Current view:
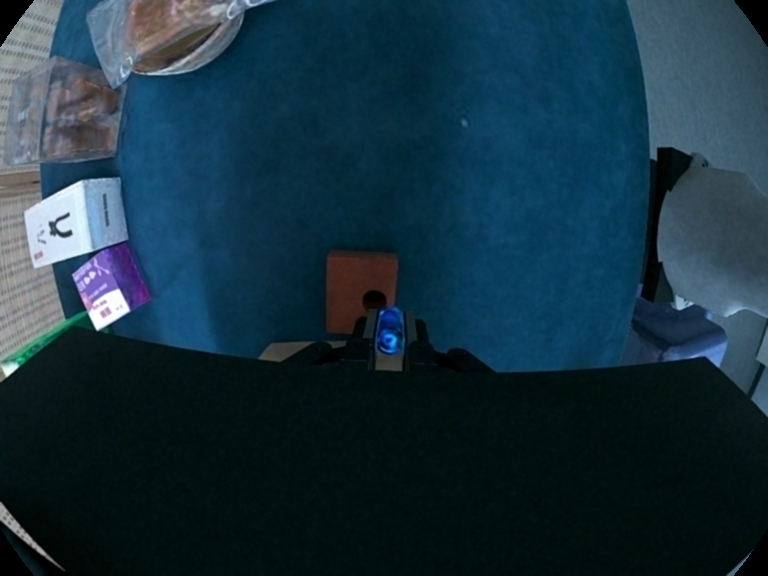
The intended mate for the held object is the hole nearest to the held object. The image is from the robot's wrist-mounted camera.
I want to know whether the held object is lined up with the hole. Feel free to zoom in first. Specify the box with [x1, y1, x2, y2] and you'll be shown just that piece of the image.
[340, 250, 440, 350]
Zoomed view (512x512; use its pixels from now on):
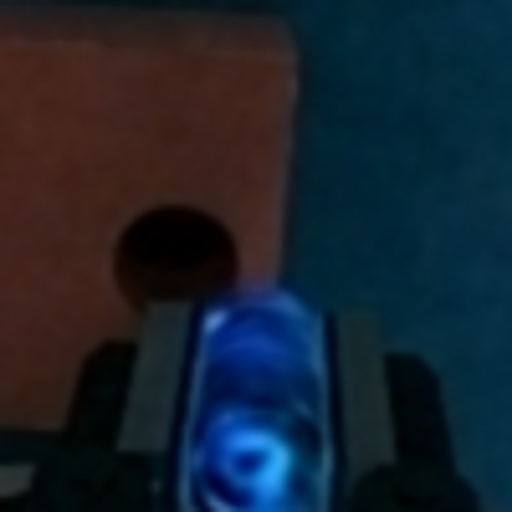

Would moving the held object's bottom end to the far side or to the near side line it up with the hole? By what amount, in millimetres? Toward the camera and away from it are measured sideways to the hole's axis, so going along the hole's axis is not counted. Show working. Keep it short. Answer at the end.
Leading end at [261, 348], hole at [175, 265]
Gap along the axis ≈ 25.2 mm
Pushed straight in, it lands at [251, 279]
Its miss has a component of 20.4 px to the far side
Scale that way ≈ 6.42 px/mm
Offset = 20.4 / 6.42 = 3.2 mm
Answer: 3.2 mm to the near side

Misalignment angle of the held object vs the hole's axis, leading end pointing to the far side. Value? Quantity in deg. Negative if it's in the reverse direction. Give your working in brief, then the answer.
Leading end at [261, 348]
30 mm back along its center line: [257, 439]
If it were straight, that would be at [276, 453]
The difference has a component of 15.6 px to the near side
At about 7.79 px/mm, that's 15.6 / 7.79 = 2.0 mm
Its back end leans asin(2.0 / 30) = 4° that way, so its leading end points to the far side
Answer: 4

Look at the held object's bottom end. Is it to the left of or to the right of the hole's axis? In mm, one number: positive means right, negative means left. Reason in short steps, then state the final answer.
Leading end at [261, 348], hole at [175, 265]
Gap along the axis ≈ 25.2 mm
Pushed straight in, it lands at [251, 279]
Its miss has a component of 74.0 px right
Scale that way ≈ 6.88 px/mm
Offset = 74.0 / 6.88 = 10.8 mm
Answer: 10.8

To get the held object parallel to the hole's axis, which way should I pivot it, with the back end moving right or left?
Right

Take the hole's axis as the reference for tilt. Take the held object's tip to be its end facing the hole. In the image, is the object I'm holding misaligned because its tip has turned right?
Yes
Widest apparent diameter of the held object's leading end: 132 px
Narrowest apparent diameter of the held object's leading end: 123 px
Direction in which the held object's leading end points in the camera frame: [0.04, -0.25, 0.97]
